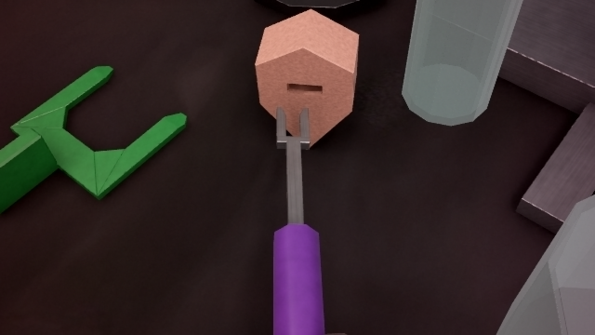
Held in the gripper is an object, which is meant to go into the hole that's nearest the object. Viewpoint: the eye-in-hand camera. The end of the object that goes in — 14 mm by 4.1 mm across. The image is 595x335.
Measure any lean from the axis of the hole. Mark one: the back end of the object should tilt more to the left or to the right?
left
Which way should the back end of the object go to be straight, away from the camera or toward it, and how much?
Away from the camera, 8 degrees.
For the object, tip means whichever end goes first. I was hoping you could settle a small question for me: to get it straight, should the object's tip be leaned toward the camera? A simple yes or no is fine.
Yes
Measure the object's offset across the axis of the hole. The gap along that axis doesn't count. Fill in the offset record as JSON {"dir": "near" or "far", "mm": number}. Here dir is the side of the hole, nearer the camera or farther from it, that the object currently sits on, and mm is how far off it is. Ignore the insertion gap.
{"dir": "far", "mm": 2.2}
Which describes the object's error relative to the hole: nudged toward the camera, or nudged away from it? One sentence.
It's nudged away from the camera.
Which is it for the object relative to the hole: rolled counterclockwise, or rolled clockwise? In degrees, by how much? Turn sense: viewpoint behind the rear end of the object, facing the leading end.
Clockwise, 6°
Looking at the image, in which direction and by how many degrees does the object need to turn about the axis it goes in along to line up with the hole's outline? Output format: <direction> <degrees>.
counterclockwise 6
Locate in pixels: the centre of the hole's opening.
[304, 89]
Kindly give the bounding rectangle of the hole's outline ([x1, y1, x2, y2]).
[286, 83, 322, 95]
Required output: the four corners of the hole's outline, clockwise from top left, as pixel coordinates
[286, 83], [322, 86], [322, 95], [287, 93]
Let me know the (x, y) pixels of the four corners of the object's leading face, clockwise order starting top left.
[276, 106], [308, 107], [307, 114], [276, 113]
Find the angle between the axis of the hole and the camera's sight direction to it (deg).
46°
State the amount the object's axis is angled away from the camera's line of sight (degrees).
42°
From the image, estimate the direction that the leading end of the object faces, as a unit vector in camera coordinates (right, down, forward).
[-0.03, -0.73, 0.68]
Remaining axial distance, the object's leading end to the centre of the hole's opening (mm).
11.8 mm
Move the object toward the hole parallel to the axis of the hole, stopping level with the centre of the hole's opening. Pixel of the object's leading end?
[296, 91]
